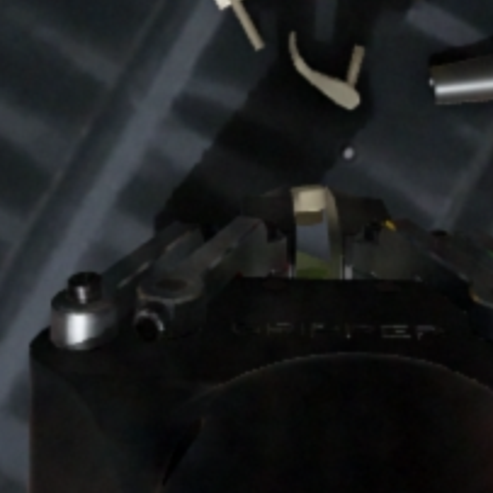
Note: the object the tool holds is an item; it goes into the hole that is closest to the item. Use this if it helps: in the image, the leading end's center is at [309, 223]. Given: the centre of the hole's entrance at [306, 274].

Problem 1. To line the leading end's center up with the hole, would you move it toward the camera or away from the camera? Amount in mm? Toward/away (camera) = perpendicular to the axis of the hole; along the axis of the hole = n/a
Hard to tell from this view: somewhere between 12.0 mm toward and 0.0 mm. I'd look again from closer, or from another side.
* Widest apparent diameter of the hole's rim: 48 px
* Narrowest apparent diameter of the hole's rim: 13 px
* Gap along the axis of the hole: 12.3 mm
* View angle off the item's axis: 81 degrees
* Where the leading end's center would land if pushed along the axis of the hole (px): [315, 266]
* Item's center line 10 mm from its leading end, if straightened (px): [305, 188]
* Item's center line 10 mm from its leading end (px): [305, 188]
